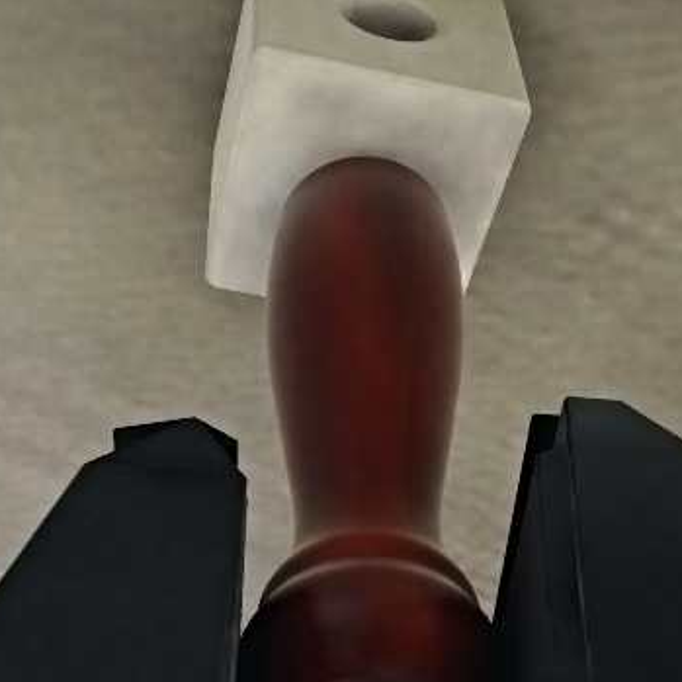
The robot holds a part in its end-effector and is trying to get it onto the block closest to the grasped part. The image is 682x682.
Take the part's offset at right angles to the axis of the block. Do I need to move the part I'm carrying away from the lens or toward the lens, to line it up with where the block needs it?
I need to move it toward the lens.

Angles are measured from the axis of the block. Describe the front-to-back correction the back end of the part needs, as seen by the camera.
Leaning away from the camera

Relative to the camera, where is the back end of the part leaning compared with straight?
Toward the camera
